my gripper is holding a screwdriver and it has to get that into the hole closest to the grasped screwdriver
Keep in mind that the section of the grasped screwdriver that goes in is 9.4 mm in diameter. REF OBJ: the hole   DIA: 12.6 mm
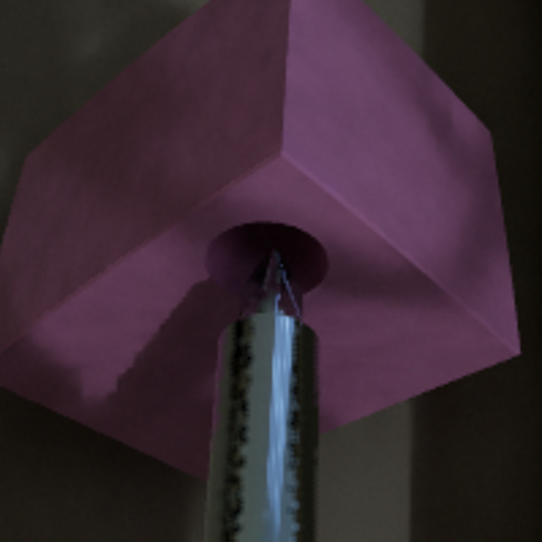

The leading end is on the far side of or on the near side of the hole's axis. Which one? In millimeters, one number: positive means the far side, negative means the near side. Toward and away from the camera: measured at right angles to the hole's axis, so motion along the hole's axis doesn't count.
-2.1
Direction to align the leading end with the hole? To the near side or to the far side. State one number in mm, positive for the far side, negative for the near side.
2.1
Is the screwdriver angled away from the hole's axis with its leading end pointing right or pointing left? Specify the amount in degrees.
0 degrees
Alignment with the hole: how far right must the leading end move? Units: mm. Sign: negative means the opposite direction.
-0.7
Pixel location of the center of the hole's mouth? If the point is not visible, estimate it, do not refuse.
(266, 263)
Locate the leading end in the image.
(274, 252)
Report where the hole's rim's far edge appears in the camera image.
(264, 301)
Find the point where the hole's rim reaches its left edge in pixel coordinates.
(204, 260)
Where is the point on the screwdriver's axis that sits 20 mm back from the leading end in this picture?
(265, 421)
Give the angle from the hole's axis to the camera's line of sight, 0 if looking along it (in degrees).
50 degrees
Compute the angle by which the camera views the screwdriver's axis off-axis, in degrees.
48 degrees
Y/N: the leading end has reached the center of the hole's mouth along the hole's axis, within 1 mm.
Yes
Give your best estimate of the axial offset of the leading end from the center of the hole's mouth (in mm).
0.3 mm
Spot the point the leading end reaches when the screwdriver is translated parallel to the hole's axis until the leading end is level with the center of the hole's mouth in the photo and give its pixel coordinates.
(274, 250)
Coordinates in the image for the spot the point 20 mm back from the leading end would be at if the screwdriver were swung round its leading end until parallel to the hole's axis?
(265, 423)
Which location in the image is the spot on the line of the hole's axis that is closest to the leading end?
(266, 265)
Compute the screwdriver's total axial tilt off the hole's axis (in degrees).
1 degree
